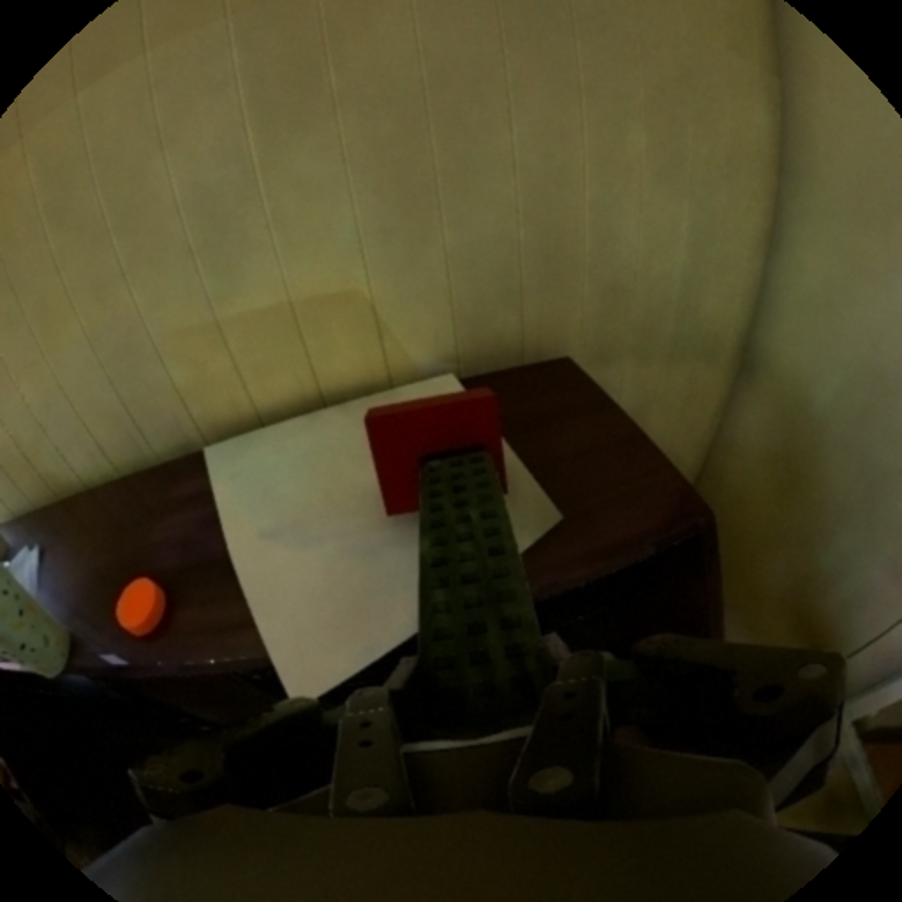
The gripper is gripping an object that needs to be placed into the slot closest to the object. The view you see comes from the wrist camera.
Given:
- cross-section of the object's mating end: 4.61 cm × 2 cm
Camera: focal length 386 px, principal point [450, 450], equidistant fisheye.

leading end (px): [457, 467]
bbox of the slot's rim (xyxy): [417, 442, 492, 486]
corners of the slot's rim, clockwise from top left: [417, 455], [488, 442], [492, 473], [423, 486]
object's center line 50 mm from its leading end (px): [463, 516]
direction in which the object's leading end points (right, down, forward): [-0.05, -0.50, 0.86]
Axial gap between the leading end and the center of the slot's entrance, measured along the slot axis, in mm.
Can't tell exactly at this size: about 0 to 24 mm. A closer look would settle it.
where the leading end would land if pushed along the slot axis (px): [455, 460]
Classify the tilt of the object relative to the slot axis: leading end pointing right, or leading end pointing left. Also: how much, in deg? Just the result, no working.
right, 6.1°
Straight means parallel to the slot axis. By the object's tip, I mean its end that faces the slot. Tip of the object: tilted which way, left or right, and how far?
6.1° to the right
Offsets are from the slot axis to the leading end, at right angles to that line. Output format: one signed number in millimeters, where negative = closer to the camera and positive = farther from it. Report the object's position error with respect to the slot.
-2.7
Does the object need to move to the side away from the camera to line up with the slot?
Yes
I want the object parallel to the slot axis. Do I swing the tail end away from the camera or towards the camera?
towards
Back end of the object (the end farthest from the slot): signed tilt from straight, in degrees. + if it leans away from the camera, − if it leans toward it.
10.6°
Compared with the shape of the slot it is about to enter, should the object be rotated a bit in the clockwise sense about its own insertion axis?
Yes
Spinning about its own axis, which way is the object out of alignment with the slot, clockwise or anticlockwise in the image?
It's out anticlockwise.
